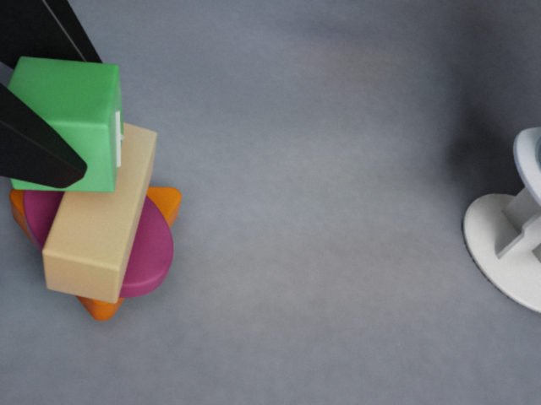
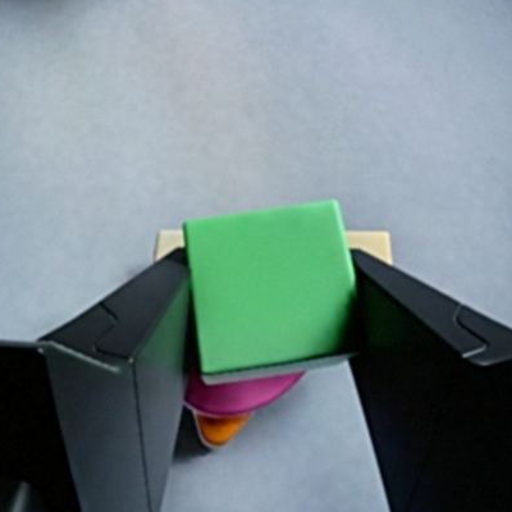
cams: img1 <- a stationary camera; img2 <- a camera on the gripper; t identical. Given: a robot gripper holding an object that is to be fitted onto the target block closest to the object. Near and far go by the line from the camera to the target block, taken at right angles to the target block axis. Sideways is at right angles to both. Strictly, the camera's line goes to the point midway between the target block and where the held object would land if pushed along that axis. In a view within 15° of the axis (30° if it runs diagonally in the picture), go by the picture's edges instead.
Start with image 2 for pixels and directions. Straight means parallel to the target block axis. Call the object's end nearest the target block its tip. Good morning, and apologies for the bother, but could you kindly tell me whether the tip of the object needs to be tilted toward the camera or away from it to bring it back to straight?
Toward
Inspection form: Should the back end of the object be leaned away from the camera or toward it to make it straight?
The back end should be leaned 8° away from the camera.
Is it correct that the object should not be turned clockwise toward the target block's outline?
No
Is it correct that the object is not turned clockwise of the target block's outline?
Yes
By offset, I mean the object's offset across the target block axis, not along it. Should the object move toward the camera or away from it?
away
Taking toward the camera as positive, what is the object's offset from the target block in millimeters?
12 mm
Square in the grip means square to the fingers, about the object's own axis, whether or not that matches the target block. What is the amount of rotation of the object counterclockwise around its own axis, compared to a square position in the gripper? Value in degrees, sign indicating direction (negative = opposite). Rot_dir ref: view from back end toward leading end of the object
8
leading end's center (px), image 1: (72, 157)
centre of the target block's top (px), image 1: (105, 182)
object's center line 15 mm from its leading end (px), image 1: (66, 120)
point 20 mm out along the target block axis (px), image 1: (108, 137)
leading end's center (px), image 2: (263, 312)
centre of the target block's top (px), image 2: (275, 272)
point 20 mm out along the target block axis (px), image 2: (288, 234)
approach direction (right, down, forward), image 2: [-0.02, 0.45, 0.89]
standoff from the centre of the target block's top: 4 mm
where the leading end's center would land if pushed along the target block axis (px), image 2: (261, 318)
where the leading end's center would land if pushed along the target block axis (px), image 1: (73, 165)
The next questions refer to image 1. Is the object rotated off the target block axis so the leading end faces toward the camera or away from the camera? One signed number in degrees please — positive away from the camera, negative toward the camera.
-5
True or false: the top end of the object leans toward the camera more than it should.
False
